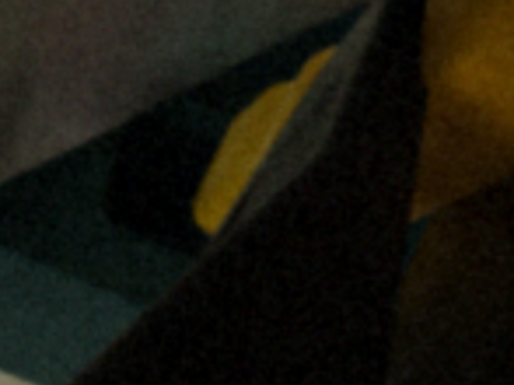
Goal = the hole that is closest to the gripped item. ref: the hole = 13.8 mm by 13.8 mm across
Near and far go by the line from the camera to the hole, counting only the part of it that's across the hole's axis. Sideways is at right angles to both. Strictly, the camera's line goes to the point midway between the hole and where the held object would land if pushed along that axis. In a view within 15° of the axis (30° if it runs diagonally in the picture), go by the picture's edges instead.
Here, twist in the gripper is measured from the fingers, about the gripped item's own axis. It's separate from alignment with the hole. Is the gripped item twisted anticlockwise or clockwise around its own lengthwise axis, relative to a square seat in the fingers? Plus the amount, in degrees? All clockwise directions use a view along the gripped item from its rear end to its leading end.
2° clockwise
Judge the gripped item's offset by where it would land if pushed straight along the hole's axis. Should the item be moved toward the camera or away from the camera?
toward the camera
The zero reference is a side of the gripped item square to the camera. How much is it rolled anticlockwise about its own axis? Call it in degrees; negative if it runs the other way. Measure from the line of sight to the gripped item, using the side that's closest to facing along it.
33
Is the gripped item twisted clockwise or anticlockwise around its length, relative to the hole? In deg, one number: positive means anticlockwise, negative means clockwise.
-8
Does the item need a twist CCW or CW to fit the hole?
It needs an 8° twist CCW.
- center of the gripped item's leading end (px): (254, 198)
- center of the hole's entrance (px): (189, 175)
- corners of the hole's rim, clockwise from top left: (143, 76), (278, 136), (234, 275), (96, 216)
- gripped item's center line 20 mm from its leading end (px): (348, 147)
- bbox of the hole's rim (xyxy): [96, 76, 278, 275]
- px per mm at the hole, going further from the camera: 10.2
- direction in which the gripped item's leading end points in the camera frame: [-0.43, 0.30, 0.85]
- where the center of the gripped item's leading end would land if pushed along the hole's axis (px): (245, 202)
